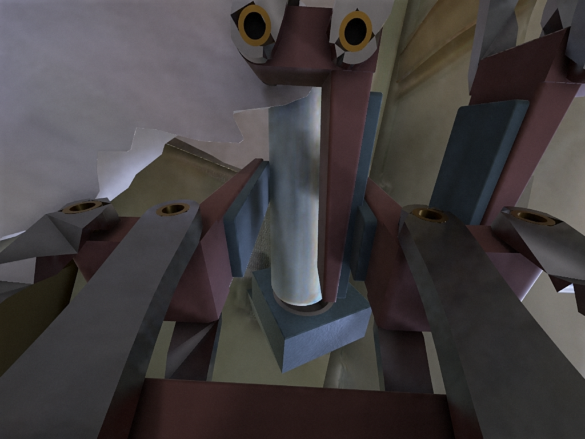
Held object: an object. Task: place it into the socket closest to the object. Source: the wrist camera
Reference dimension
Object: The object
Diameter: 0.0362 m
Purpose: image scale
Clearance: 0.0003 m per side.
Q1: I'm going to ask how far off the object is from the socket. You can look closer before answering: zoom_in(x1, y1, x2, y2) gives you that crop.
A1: zoom_in(150, 50, 510, 410)
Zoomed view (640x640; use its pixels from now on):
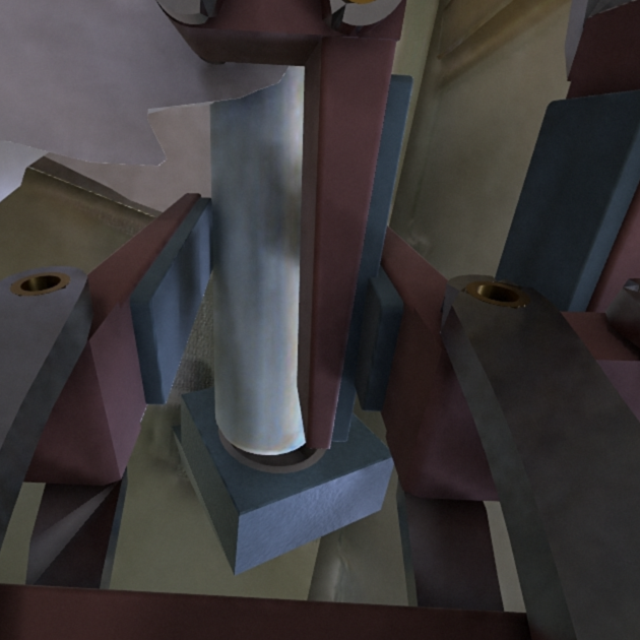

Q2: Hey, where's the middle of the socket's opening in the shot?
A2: (273, 428)

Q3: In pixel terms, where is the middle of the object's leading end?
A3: (267, 420)

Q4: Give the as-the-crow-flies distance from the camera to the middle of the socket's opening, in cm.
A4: 16.0 cm

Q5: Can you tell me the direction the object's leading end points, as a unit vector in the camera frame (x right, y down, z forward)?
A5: [0.01, 0.92, 0.39]

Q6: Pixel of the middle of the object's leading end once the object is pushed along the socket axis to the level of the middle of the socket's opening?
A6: (264, 446)

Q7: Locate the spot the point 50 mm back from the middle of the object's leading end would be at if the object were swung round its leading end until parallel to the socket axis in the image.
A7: (280, 289)

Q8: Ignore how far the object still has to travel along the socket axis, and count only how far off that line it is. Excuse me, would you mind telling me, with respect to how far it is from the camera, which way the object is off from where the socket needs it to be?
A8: Too near the camera

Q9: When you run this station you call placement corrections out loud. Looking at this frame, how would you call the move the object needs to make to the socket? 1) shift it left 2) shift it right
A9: 2

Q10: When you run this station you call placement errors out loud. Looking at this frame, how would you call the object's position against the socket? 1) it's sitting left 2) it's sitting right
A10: 1

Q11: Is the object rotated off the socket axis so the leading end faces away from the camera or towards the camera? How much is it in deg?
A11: towards, 1°

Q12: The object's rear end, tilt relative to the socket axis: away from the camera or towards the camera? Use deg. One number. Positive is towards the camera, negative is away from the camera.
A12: -1

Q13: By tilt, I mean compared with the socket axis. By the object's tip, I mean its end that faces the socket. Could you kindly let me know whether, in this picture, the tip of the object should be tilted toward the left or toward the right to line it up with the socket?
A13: The tip should be tilted toward the left.

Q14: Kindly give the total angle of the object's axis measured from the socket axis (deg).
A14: 5°
